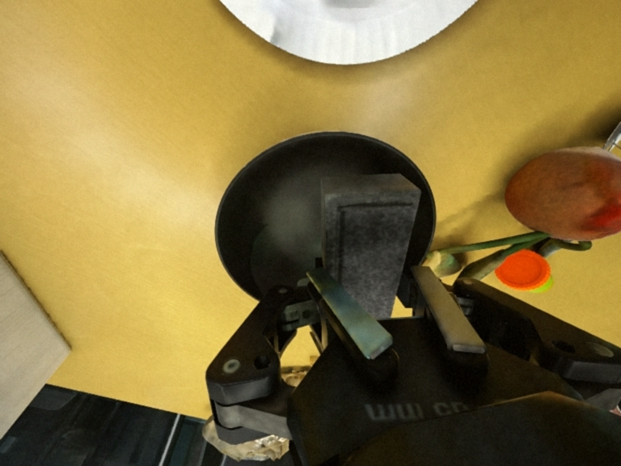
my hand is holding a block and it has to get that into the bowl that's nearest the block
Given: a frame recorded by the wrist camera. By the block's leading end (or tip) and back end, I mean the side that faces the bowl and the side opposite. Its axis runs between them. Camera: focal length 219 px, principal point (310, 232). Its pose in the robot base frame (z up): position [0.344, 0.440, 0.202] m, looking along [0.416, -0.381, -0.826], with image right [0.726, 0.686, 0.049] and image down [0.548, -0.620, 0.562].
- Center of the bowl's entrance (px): (326, 248)
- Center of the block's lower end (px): (353, 254)
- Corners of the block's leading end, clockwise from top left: (320, 176), (400, 172), (375, 307), (322, 310)
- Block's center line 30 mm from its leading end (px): (362, 282)
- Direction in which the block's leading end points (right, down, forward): [-0.03, -0.52, 0.85]
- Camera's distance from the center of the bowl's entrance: 17.4 cm
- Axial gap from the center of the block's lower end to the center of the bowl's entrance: 0.0066 m
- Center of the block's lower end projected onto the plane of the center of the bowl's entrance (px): (351, 249)
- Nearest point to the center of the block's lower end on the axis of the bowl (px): (327, 254)
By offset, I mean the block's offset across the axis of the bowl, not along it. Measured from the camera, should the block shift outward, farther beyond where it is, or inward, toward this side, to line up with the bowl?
Inward
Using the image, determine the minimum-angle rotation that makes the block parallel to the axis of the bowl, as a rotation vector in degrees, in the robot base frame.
[1, 3, 0]
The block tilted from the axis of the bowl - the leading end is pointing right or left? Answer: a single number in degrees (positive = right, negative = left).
1
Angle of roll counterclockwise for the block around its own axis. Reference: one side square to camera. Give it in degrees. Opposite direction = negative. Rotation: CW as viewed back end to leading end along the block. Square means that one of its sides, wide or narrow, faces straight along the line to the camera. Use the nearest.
-18
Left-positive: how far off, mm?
-19.4 mm
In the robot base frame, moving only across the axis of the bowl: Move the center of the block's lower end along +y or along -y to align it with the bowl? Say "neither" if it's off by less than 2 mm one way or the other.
-y
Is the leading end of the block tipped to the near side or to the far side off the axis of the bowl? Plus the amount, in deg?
Far side, 3 degrees
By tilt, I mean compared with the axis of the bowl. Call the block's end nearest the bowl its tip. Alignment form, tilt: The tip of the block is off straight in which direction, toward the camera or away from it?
The tip is off straight by 3° away from the camera.
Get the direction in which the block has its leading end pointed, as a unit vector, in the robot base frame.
[0.05, -0.02, -1.00]
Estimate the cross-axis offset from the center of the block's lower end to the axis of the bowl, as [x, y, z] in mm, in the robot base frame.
[-15.9, -13.0, 0.0]
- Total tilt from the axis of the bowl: 3 degrees
